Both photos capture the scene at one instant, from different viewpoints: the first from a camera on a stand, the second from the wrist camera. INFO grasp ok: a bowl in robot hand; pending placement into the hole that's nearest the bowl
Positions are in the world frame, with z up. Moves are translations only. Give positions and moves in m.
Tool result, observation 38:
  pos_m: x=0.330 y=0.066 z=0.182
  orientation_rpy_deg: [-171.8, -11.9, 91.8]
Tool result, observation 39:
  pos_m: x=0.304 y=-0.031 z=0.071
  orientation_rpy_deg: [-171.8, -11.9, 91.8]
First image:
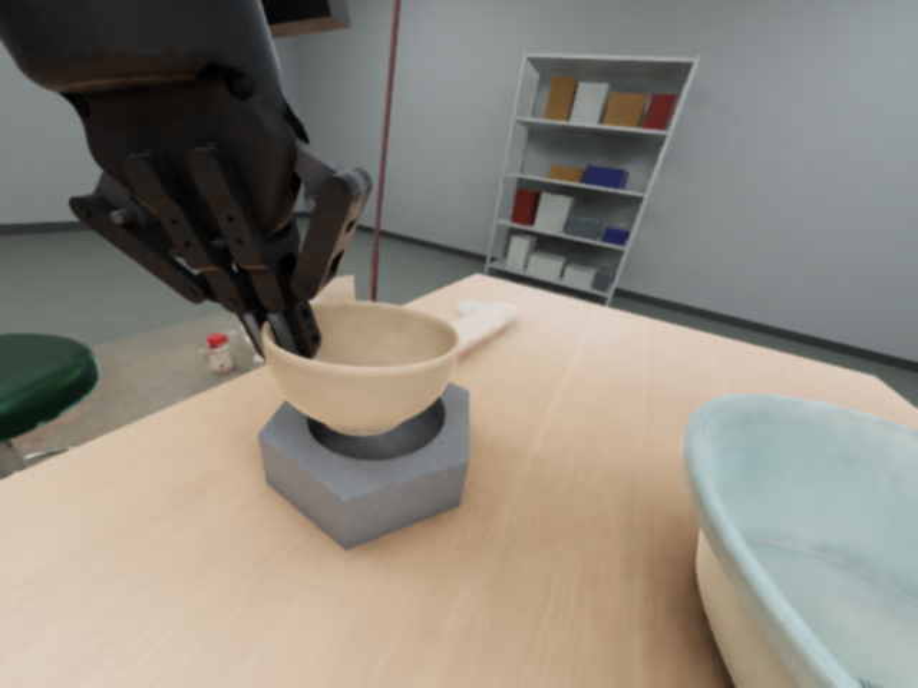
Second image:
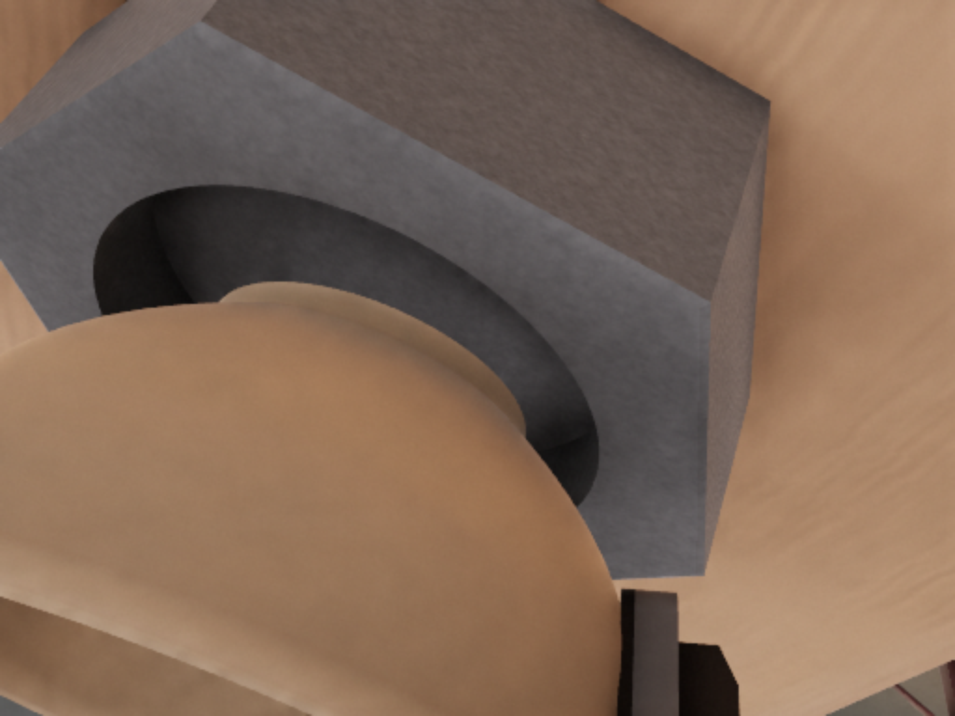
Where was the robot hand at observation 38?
x=0.330 y=0.066 z=0.182
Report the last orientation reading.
[-171.8, -11.9, 91.8]
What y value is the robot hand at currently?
-0.031
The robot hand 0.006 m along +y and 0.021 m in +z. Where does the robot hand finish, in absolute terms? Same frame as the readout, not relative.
x=0.304 y=-0.025 z=0.092
